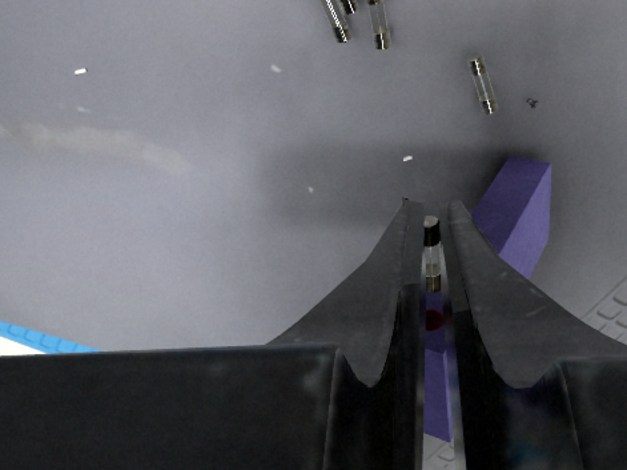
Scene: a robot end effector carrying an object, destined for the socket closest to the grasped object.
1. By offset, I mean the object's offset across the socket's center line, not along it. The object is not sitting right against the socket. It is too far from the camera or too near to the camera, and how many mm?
Too far from the camera, by 3 mm.
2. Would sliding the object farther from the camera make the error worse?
Yes
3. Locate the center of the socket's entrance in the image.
(429, 320)
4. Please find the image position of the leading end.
(433, 286)
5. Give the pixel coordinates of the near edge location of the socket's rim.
(430, 330)
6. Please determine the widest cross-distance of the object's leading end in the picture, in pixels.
21 px
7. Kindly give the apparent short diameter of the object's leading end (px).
15 px
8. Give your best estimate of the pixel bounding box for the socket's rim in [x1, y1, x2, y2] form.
[415, 310, 443, 330]
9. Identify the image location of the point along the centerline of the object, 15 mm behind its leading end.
(429, 237)
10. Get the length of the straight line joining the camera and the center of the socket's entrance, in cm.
16.3 cm
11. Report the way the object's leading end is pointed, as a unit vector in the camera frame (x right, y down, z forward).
[0.08, 0.85, 0.51]
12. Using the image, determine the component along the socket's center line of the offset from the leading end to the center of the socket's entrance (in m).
0.008 m
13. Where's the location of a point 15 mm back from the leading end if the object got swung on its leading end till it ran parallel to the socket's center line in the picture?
(429, 237)
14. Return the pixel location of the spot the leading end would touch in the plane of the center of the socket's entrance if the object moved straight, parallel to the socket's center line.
(434, 310)
